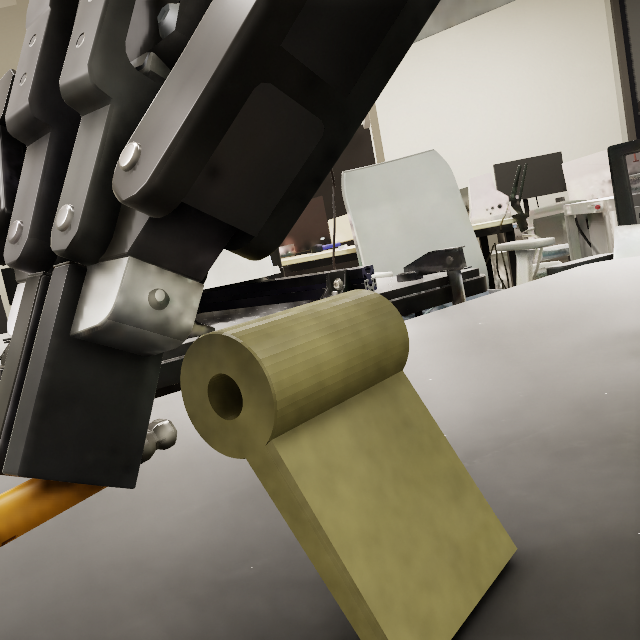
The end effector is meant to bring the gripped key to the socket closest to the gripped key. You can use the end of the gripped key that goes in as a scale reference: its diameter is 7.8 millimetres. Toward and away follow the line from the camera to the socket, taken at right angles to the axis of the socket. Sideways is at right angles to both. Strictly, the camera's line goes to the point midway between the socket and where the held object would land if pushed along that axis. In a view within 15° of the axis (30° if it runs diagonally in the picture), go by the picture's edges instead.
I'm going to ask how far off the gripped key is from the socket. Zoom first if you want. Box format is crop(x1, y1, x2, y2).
crop(120, 340, 240, 460)
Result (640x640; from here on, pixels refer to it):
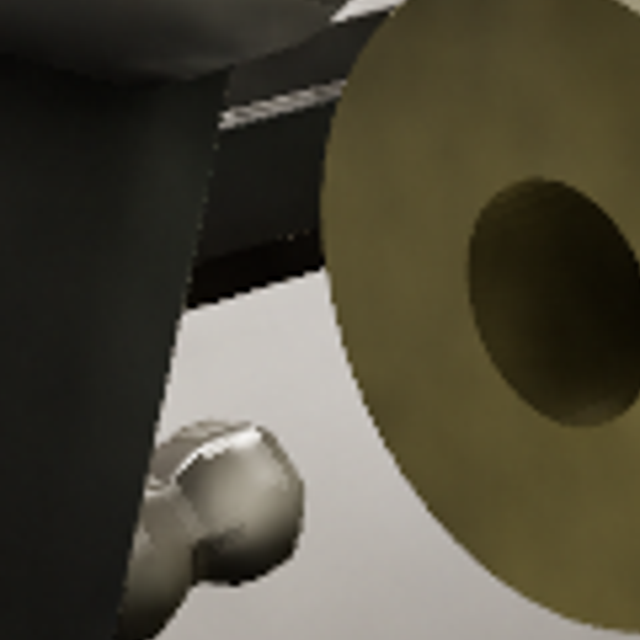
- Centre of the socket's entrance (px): (559, 303)
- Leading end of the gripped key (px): (268, 477)
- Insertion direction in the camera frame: [0.59, -0.20, 0.78]
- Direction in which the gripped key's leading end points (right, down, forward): [0.63, -0.30, 0.72]
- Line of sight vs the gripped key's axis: 60°
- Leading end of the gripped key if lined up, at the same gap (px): (263, 426)
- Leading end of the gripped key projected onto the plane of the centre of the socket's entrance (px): (562, 351)
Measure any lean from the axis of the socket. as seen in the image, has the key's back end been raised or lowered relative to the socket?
it's been lowered.
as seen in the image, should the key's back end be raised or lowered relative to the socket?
it should be raised.
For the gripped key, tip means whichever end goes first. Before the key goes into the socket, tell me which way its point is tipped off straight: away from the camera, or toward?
Toward
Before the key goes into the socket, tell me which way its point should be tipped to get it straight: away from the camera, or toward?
Away
